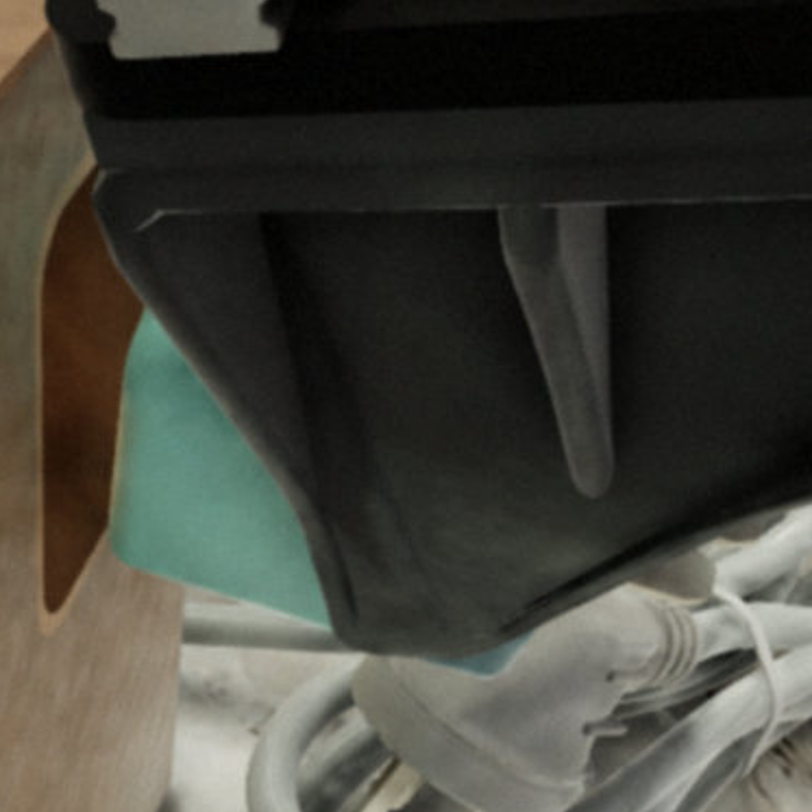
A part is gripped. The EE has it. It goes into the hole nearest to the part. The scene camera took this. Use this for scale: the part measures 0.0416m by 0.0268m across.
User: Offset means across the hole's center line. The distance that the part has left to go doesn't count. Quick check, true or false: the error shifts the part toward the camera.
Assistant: False

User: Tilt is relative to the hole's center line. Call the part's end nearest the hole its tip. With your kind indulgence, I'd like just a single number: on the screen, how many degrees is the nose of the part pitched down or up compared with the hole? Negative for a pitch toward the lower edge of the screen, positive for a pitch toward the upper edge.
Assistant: +5°

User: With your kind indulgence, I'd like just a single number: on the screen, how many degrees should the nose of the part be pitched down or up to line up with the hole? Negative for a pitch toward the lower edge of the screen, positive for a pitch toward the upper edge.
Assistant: -5°

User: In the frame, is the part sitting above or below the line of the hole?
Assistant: Above

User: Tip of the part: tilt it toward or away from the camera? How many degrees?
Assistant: Away, 7°
